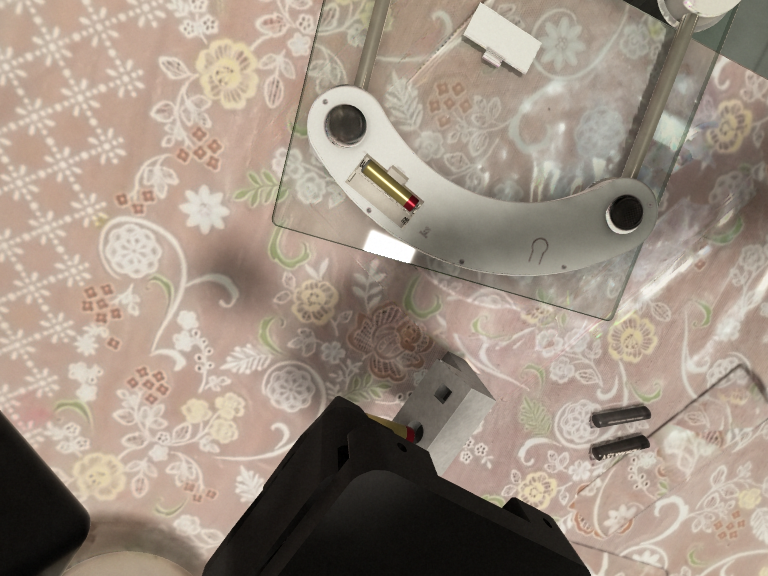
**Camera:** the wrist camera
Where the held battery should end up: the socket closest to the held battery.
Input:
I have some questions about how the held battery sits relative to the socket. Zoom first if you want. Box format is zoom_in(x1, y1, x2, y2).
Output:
zoom_in(340, 380, 440, 480)
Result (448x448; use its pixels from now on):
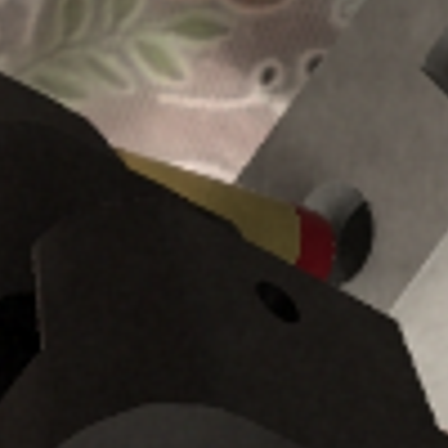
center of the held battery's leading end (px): (315, 255)
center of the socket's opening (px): (333, 233)
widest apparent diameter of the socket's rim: 106 px
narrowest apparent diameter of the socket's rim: 80 px
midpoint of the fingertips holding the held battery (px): (2, 143)
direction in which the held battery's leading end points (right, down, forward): [0.73, 0.43, 0.53]
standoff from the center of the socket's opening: 3 mm
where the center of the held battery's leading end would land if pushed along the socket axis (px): (328, 259)

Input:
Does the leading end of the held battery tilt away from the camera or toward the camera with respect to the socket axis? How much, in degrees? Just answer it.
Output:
toward, 8°

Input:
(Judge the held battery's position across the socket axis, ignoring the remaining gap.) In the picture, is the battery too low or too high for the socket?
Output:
It's too low in the picture.

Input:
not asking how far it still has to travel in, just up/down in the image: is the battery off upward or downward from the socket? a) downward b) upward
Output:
a

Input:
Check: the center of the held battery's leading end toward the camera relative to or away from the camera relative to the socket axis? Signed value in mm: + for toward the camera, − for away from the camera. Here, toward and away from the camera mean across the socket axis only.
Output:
0
